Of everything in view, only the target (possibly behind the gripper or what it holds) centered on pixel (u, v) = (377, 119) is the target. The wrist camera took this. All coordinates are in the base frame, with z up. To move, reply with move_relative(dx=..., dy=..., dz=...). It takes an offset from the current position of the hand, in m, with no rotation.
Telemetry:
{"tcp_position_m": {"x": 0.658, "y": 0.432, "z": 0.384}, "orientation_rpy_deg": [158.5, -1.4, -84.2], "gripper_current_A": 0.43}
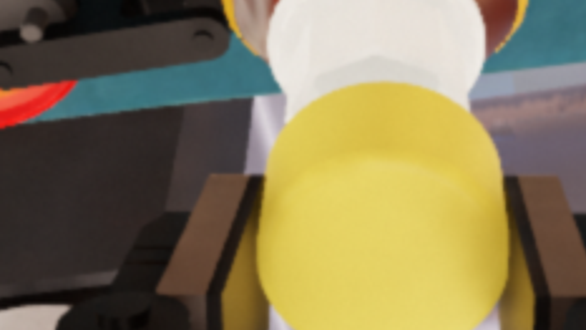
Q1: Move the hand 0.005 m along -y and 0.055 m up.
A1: move_relative(dx=0.000, dy=-0.005, dz=0.055)
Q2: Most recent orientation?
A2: [158.5, -1.4, -84.2]
